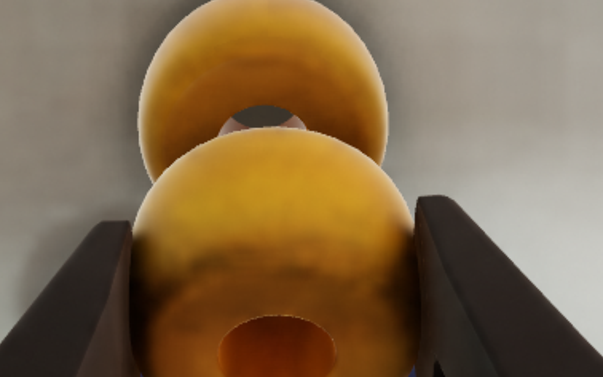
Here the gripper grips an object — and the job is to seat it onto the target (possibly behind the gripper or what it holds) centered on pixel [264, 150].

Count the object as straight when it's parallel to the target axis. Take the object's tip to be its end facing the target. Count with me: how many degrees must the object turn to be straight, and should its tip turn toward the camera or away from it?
14 degrees, away from the camera.
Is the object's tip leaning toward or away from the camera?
It's leaning toward the camera.
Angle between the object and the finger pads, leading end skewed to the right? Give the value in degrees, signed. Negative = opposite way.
0
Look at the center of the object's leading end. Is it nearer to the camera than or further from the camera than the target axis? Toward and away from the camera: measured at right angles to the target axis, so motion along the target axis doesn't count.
Further
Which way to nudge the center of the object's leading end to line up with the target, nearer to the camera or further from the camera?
Nearer
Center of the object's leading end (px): [272, 218]
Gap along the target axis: 10.5 mm
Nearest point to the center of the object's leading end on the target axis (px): [265, 194]
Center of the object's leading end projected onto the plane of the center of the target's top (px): [270, 174]
